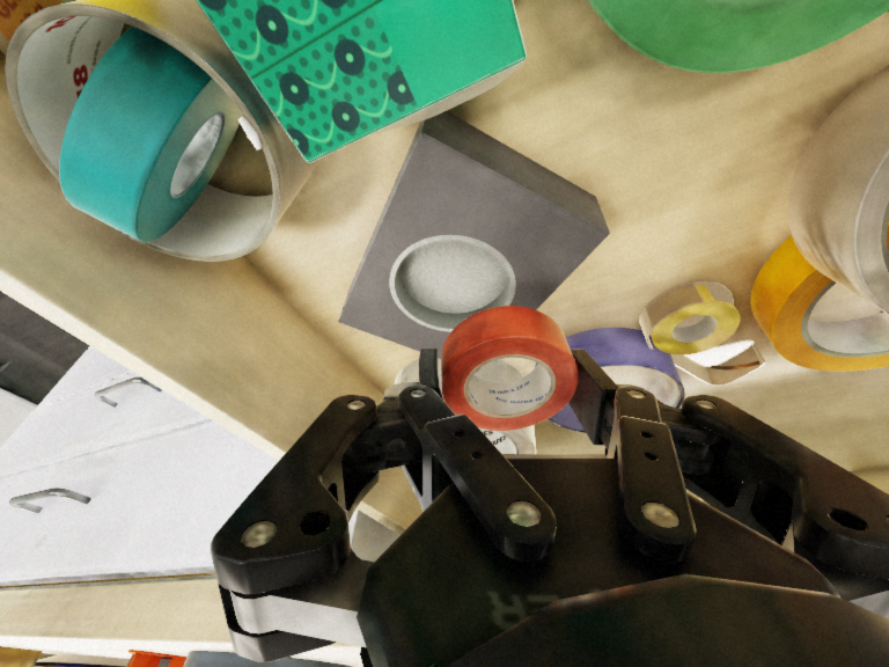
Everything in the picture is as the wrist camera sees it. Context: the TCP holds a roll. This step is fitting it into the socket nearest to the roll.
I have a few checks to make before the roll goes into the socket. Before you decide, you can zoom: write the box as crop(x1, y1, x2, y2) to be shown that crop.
crop(270, 70, 650, 450)
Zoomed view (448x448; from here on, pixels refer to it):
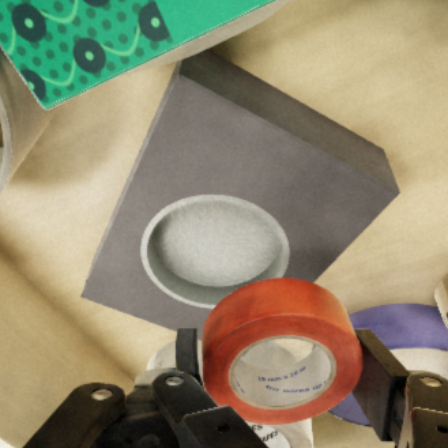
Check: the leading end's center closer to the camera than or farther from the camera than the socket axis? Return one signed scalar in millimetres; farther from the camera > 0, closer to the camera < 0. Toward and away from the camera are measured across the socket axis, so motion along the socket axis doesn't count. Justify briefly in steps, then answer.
Leading end at (274, 337), socket at (214, 258)
Gap along the axis ≈ 32.2 mm
Pushed straight in, it lands at (271, 276)
Its miss has a component of 18.1 px farther from the camera
Scale that way ≈ 1.84 px/mm
Offset = 18.1 / 1.84 = 9.8 mm
Answer: 9.8
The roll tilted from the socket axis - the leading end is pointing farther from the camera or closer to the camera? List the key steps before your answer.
If it were straight, the roll would be seen about 51° from end-on
It's seen about 43° from end-on
Its rear end leans 51 - 43 = 8° closer to the camera, so its leading end points farther from the camera
Answer: Farther
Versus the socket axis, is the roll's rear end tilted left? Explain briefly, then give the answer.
Leading end at (274, 337)
10 mm back along its center line: (278, 356)
If it were straight, that would be at (275, 359)
The difference has a component of 2.4 px right
At about 2.89 px/mm, that's 2.4 / 2.89 = 0.8 mm
Its rear end leans asin(0.8 / 10) = 5° that way, so its leading end points left
Answer: No
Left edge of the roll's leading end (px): (201, 340)
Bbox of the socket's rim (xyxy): [147, 200, 283, 304]
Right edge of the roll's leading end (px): (348, 334)
